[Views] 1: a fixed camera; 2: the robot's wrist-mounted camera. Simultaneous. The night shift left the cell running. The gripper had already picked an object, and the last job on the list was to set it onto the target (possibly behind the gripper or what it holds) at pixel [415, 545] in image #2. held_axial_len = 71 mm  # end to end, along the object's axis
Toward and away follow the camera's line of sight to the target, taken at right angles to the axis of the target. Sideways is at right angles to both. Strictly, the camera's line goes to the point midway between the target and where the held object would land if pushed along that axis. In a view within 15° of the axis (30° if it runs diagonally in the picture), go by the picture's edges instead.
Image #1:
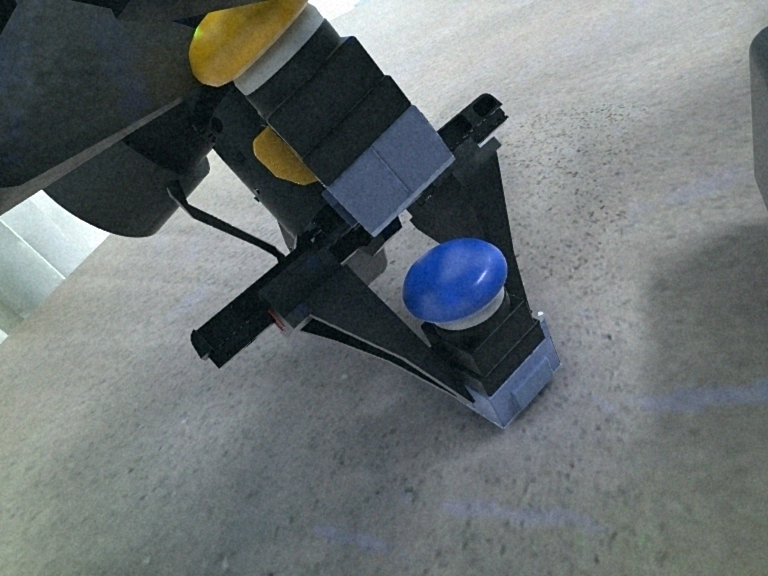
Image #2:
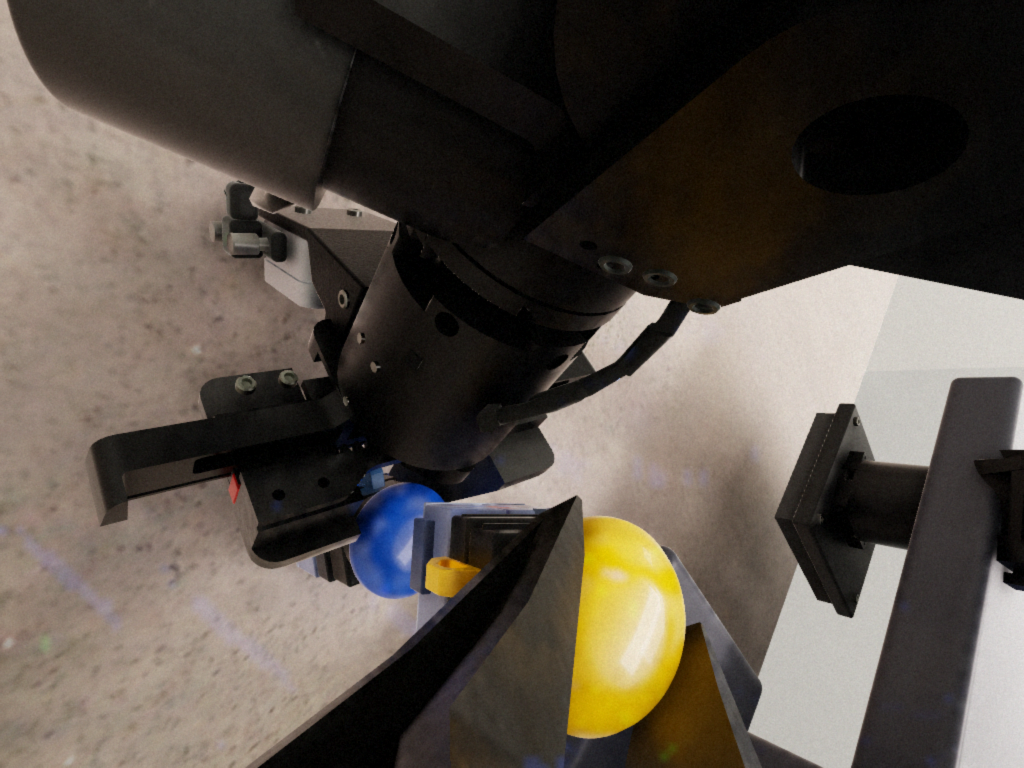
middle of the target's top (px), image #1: (443, 262)
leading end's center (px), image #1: (391, 187)
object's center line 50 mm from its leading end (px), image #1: (281, 62)
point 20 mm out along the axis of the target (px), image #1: (421, 220)
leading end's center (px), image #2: (468, 569)
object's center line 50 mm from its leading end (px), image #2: (564, 606)
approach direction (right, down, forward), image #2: [-0.65, 0.02, 0.76]
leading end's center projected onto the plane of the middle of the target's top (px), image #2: (405, 544)
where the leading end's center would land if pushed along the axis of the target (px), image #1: (433, 268)

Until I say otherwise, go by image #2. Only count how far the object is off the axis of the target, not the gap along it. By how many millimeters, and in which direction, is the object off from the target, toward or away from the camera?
4.0 mm toward the camera

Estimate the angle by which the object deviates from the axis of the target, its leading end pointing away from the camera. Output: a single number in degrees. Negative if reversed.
12.6
